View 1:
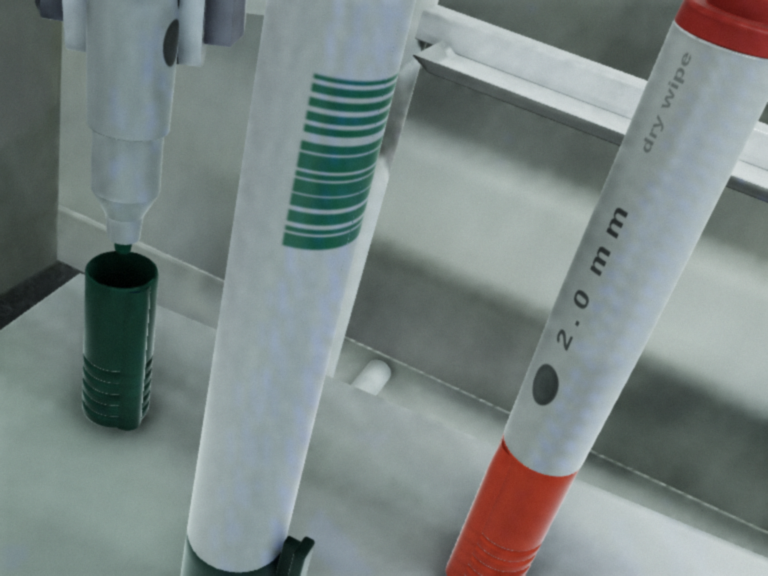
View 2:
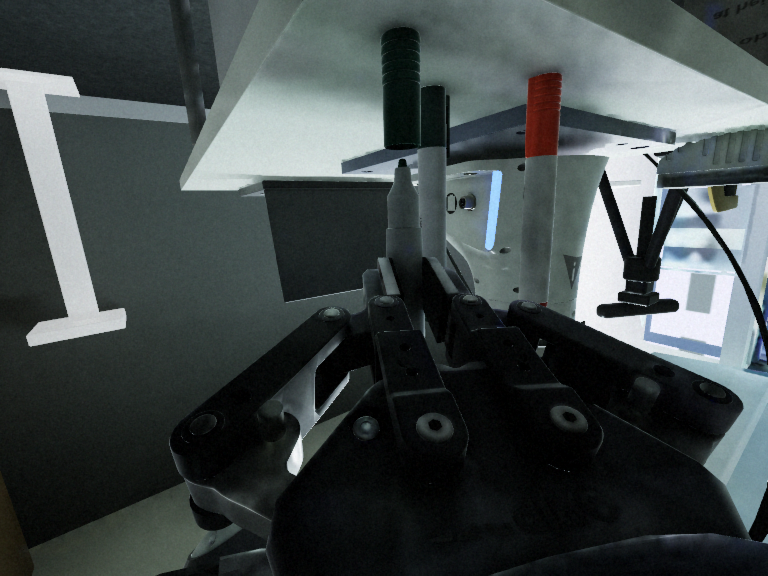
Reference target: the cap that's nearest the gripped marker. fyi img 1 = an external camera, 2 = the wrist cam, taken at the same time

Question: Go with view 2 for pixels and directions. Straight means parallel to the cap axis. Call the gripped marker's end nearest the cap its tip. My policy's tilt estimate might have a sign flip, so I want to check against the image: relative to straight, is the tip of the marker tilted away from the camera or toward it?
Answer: The tip is tilted away from the camera.
